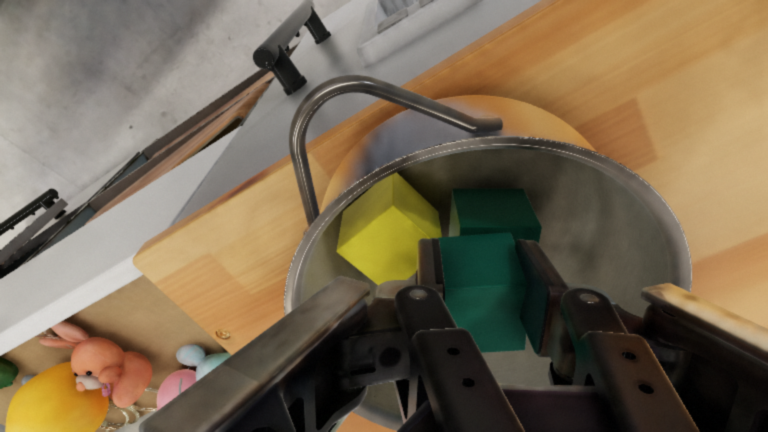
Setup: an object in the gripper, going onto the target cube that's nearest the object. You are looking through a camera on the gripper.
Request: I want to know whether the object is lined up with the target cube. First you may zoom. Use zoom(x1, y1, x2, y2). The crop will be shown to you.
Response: zoom(310, 172, 570, 432)
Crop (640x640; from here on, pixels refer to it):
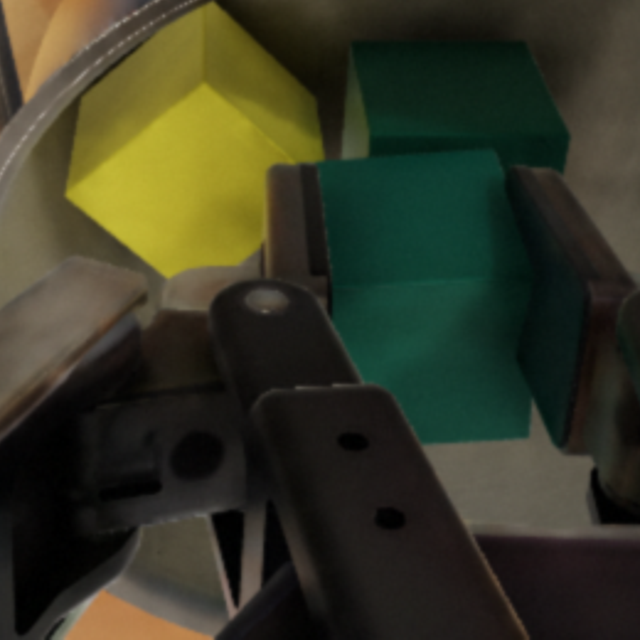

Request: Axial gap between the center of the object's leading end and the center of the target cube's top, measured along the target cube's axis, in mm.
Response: 1 mm

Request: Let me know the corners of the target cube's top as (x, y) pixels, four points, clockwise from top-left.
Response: (369, 133), (573, 134), (542, 290), (355, 289)

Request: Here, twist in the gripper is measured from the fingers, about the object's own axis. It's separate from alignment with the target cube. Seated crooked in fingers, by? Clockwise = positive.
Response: -7°

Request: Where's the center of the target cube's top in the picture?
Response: (460, 215)

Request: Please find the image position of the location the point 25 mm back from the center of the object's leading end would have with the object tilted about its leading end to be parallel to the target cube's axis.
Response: (419, 347)

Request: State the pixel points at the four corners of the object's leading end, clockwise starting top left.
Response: (293, 160), (494, 146), (488, 300), (302, 312)

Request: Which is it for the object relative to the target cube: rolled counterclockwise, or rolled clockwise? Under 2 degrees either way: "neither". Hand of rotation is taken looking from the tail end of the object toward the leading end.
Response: Counterclockwise

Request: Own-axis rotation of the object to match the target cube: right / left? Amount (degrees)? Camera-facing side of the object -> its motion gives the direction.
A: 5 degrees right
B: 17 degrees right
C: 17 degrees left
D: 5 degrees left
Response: A

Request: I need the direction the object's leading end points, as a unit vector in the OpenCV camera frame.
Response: [0.02, -0.52, 0.85]

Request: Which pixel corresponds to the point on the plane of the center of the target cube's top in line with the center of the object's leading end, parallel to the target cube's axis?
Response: (393, 230)

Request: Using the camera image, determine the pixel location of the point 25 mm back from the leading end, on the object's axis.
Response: (419, 346)

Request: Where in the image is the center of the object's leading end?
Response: (394, 233)
